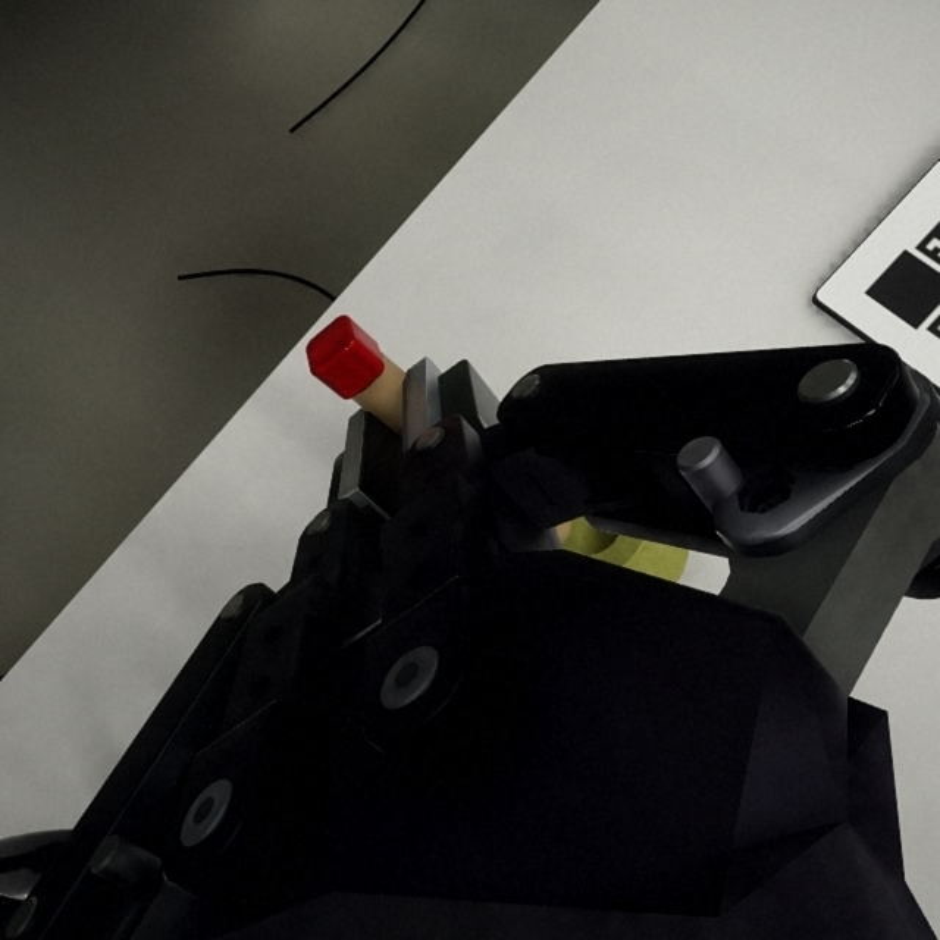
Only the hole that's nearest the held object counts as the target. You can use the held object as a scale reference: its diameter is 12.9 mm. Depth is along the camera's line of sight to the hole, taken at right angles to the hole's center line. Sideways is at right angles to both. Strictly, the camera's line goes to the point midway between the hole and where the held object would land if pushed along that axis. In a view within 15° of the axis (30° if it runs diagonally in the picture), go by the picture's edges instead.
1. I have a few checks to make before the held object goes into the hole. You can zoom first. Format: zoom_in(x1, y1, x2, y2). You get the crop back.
zoom_in(460, 470, 670, 680)
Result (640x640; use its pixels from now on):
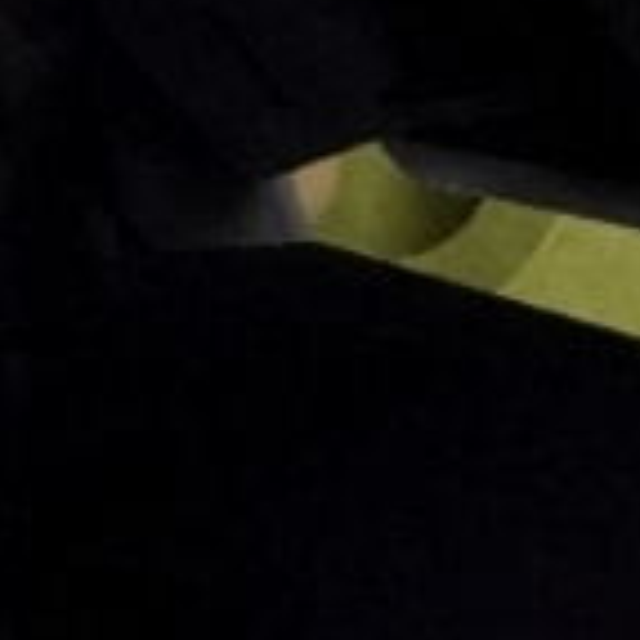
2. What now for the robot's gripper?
Swing the held object's back end 11.4° away from the viewer, pivoting on its leading end. Move the held object 8.6 mm toward the top of the picture and 5.1 mm away from the viewer. Then slide it straight in.
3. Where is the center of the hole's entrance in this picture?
(423, 179)
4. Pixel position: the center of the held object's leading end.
(272, 179)
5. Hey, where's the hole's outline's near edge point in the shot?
(471, 218)
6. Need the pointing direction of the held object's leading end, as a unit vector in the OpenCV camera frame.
[0.56, 0.47, 0.68]
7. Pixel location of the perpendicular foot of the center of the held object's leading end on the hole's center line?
(308, 79)
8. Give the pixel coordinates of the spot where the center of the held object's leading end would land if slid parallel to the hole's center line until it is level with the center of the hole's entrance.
(390, 276)
